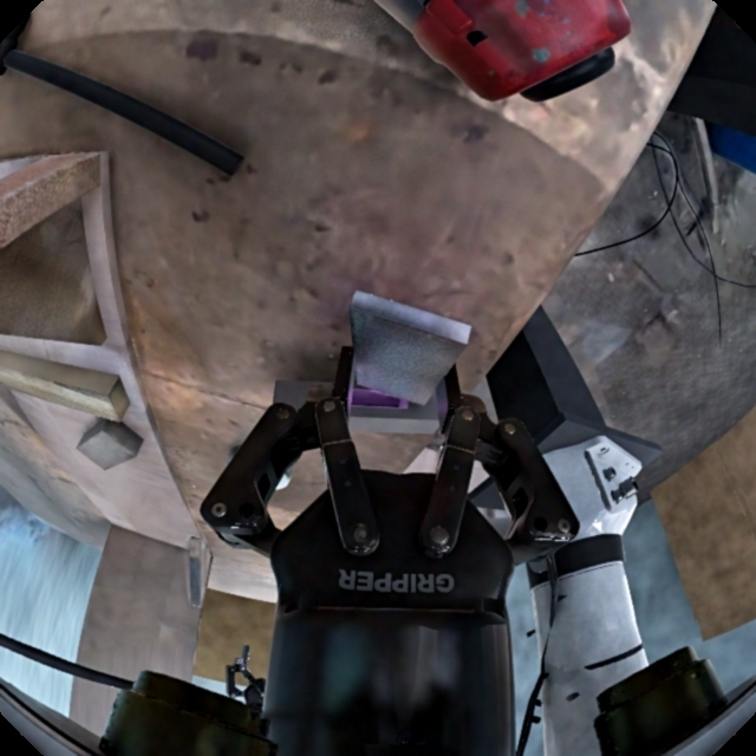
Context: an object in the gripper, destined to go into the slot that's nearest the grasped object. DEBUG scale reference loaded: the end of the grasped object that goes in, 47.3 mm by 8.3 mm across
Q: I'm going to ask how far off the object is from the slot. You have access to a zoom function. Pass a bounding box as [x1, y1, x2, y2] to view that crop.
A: [290, 240, 480, 430]
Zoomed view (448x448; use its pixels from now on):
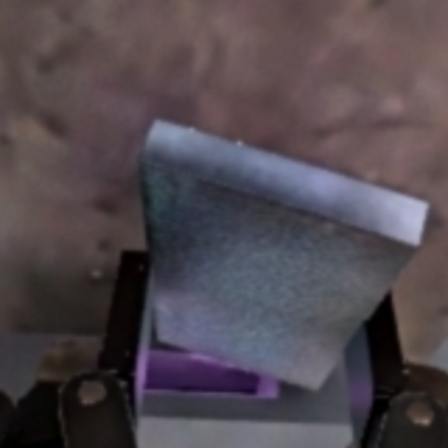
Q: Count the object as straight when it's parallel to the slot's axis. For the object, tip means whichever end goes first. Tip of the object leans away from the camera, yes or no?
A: Yes
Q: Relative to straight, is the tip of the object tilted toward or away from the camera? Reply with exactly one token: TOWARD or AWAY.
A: AWAY
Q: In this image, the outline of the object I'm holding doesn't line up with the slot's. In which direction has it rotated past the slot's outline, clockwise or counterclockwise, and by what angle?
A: Clockwise, 15.1°.
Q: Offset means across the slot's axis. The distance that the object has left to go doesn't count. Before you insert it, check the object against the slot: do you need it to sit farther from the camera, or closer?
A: Closer
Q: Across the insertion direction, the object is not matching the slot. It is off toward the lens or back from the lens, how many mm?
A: Back from the lens, 4.0 mm.
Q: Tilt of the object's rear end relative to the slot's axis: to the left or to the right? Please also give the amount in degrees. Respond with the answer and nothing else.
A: Right, 0.7°
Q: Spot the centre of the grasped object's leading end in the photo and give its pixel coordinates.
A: (241, 353)
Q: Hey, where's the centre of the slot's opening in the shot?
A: (180, 372)
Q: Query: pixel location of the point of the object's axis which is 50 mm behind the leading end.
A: (257, 297)
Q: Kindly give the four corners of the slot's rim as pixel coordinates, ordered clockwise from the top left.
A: (96, 351), (266, 358), (265, 394), (93, 386)
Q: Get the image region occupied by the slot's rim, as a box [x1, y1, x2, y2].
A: [93, 351, 266, 394]
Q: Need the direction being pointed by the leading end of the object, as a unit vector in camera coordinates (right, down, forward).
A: [-0.03, 0.29, 0.96]
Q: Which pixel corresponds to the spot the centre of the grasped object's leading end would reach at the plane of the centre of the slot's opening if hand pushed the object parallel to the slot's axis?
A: (238, 365)
